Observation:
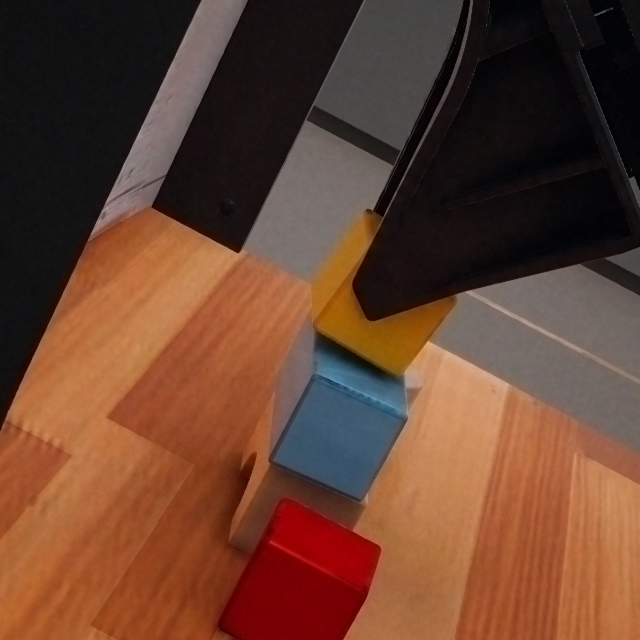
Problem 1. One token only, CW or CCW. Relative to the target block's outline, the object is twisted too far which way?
CCW
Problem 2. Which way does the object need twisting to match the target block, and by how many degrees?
Clockwise, 3.3°
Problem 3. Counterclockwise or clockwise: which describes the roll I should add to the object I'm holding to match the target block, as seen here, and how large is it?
Clockwise, 3.3°.
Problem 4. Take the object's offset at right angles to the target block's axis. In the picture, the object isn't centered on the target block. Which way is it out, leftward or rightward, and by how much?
Leftward, 4.9 mm
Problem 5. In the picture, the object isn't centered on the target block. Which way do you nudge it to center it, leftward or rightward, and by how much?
Rightward, 4.9 mm
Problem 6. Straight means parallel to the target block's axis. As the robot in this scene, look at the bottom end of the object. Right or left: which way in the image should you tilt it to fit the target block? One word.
right
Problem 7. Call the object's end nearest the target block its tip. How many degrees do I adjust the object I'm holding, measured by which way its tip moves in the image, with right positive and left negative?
8.2°
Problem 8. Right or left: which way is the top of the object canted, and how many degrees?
Right, 8.2 degrees
